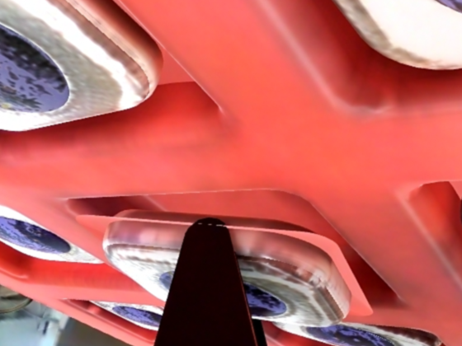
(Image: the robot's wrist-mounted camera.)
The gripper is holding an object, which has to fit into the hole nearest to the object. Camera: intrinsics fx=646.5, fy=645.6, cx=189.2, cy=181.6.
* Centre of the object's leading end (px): (232, 248)
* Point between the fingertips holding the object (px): (224, 258)
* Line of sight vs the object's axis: 71°
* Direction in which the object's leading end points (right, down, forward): [0.25, -0.88, 0.40]
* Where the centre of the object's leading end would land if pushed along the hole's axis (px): (233, 245)

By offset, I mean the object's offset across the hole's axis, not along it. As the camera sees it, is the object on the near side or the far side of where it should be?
the near side

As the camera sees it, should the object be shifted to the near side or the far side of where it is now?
the far side

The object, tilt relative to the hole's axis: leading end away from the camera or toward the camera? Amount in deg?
Away, 1°

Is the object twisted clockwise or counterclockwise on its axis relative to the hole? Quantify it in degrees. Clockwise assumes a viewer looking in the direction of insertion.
Clockwise, 11°
